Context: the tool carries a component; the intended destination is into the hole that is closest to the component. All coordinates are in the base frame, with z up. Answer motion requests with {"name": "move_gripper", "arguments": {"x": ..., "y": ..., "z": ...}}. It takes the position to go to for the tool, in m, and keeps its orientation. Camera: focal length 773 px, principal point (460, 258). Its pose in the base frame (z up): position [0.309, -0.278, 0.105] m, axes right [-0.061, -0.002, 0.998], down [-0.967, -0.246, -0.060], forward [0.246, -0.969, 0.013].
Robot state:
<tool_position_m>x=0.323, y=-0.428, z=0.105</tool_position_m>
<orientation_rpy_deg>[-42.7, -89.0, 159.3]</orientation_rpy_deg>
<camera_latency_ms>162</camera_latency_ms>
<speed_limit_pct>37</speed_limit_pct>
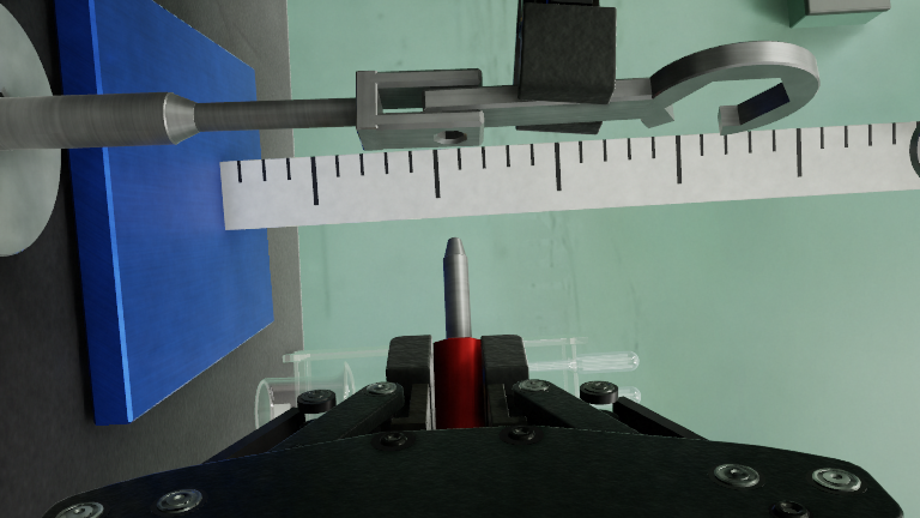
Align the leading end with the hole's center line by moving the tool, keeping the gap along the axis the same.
{"name": "move_gripper", "arguments": {"x": 0.323, "y": -0.428, "z": 0.105}}
